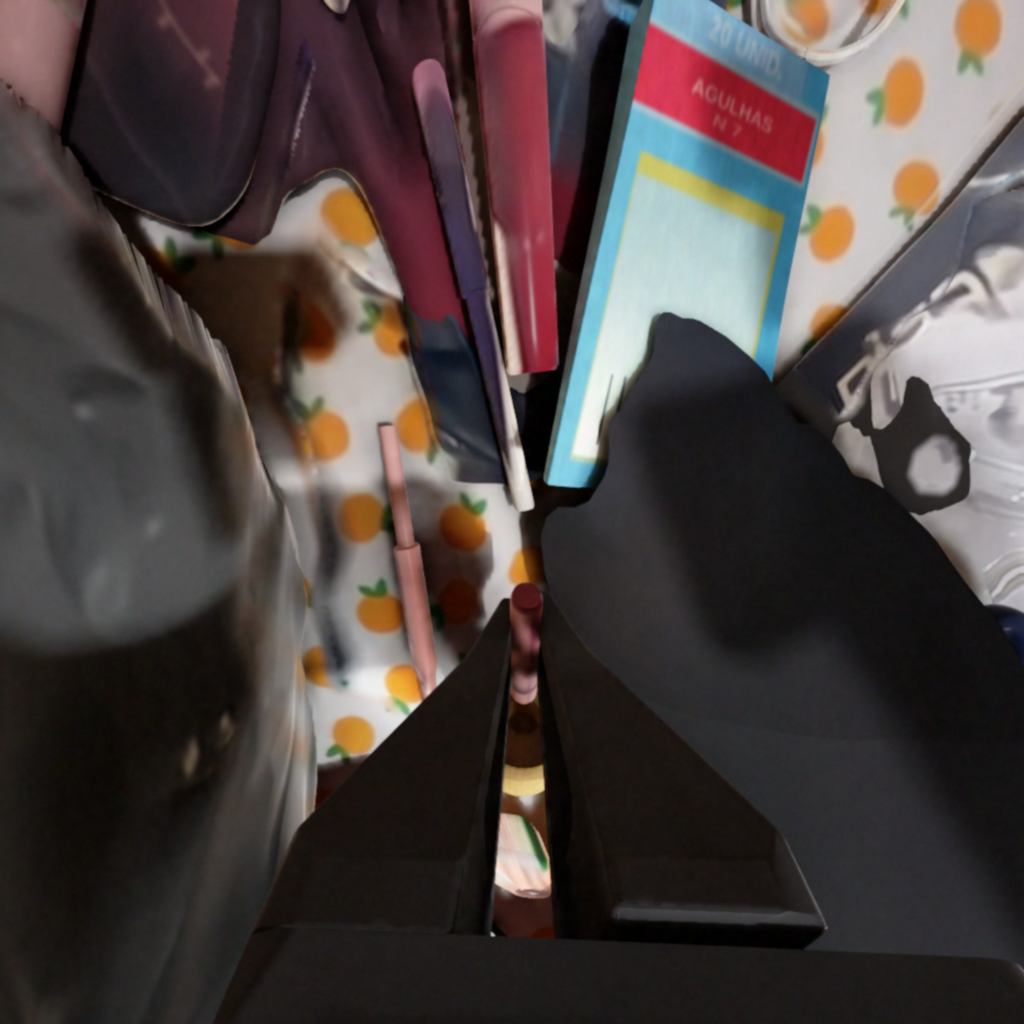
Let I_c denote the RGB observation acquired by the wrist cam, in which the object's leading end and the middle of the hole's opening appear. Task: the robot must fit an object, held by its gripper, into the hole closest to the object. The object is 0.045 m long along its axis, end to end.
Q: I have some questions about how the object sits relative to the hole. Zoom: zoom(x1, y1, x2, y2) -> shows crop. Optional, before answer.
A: zoom(440, 620, 590, 770)
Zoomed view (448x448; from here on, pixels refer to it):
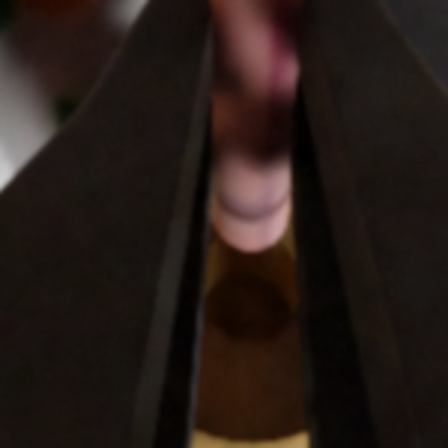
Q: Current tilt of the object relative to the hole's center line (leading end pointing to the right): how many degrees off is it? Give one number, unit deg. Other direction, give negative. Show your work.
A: Leading end at (249, 207)
30 mm back along its center line: (257, 37)
If it were straight, that would be at (260, 30)
The difference has a component of 2.9 px to the left
At about 11.27 px/mm, that's 2.9 / 11.27 = 0.3 mm
Its back end leans asin(0.3 / 30) = 1° that way, so its leading end points to the right
Answer: 1
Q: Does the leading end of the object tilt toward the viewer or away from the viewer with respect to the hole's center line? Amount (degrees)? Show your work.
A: If it were straight, the object would be seen about 28° from end-on
It's seen about 27° from end-on
Its back end leans 28 - 27 = 1° toward the viewer, so its leading end points away from the viewer
Answer: away, 1°
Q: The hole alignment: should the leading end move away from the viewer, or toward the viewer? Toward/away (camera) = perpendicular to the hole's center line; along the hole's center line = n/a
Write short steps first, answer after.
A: Leading end at (249, 207), hole at (248, 282)
Gap along the axis ≈ 6.5 mm
Pushed straight in, it lands at (247, 238)
Its miss has a component of 43.9 px away from the viewer
Scale that way ≈ 9.45 px/mm
Offset = 43.9 / 9.45 = 4.6 mm
Answer: toward
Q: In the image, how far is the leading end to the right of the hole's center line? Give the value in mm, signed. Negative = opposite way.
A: -0.5
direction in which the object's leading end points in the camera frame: [0.00, 0.79, 0.61]
